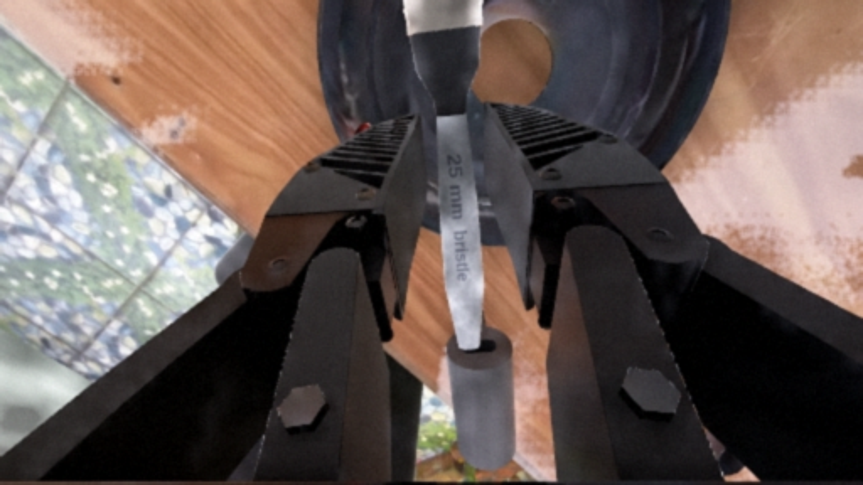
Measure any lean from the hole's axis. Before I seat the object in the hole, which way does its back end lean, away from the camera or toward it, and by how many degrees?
Toward the camera, by 2 degrees.
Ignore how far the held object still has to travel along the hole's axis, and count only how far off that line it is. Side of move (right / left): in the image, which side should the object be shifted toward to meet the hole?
Right
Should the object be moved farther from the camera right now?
Yes
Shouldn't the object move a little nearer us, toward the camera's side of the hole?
No
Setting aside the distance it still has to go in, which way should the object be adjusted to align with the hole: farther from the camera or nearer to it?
Farther
